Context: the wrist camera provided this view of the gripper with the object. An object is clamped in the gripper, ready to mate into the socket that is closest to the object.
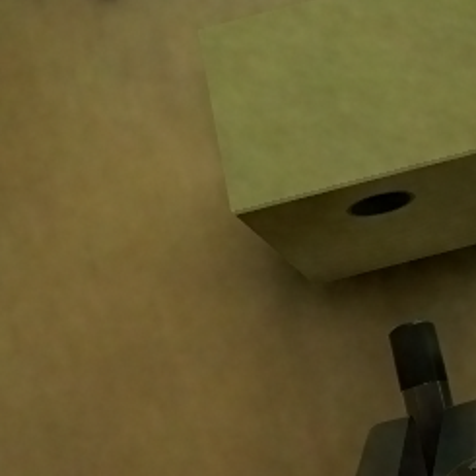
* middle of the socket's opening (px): (381, 204)
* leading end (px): (409, 324)
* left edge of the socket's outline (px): (350, 211)
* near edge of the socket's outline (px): (378, 195)
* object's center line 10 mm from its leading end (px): (424, 384)
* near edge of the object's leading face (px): (408, 320)
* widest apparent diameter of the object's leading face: 48 px
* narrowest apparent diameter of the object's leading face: 10 px
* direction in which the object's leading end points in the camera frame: [-0.24, -0.92, 0.32]
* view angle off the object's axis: 78.8 degrees
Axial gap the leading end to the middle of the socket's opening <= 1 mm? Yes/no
no
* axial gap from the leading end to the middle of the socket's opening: 21 mm
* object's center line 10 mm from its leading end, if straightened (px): (424, 385)
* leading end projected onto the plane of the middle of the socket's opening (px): (381, 204)
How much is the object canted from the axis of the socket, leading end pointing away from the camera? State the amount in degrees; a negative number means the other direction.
2.4
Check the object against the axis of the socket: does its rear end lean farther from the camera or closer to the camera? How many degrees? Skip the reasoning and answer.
2.4 degrees closer
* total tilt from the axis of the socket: 2.4 degrees
